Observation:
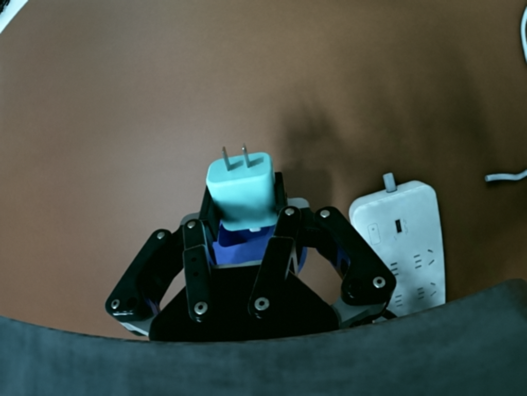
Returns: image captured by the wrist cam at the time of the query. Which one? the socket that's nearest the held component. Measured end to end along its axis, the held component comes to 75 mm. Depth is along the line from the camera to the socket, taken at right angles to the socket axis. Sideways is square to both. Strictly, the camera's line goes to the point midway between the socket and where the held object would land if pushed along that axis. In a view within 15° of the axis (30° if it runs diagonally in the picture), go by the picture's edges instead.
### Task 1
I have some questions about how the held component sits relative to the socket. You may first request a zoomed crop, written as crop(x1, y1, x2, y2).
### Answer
crop(170, 120, 340, 290)
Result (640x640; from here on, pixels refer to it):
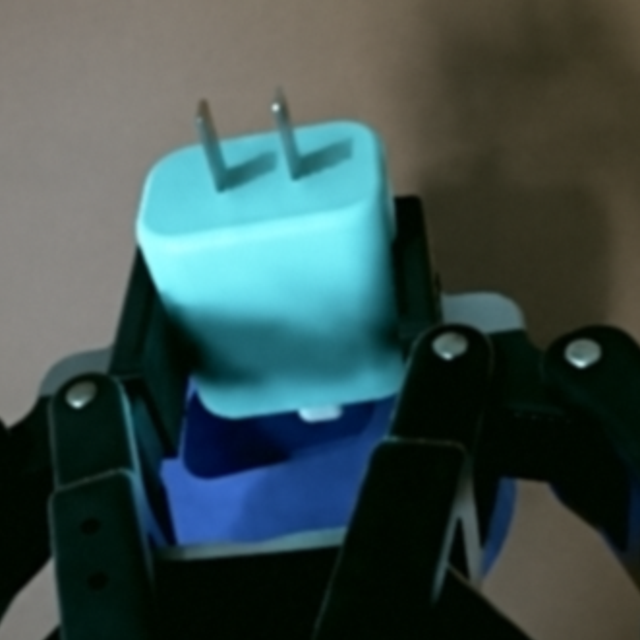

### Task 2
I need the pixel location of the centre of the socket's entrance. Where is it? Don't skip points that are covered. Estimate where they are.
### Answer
(275, 406)

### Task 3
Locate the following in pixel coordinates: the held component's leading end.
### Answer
(323, 412)

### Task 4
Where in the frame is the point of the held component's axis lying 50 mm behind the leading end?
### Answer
(271, 221)

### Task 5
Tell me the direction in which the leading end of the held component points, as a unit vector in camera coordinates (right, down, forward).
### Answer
[0.16, 0.74, 0.66]

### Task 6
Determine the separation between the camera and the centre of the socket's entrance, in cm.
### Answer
21.8 cm

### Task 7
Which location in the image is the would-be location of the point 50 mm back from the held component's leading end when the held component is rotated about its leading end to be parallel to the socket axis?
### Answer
(219, 238)

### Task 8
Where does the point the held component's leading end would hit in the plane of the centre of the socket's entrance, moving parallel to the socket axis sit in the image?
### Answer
(326, 416)

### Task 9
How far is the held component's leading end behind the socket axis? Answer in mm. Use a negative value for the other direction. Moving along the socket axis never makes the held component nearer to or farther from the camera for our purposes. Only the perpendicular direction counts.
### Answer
-10.5

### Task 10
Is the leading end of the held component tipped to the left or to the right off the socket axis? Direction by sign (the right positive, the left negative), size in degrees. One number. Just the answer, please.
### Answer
-10

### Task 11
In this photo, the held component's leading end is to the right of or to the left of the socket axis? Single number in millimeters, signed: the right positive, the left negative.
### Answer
7.9

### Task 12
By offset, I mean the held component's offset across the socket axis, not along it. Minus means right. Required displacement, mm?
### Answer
7.9 mm

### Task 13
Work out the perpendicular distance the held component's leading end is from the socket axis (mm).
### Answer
13.2 mm
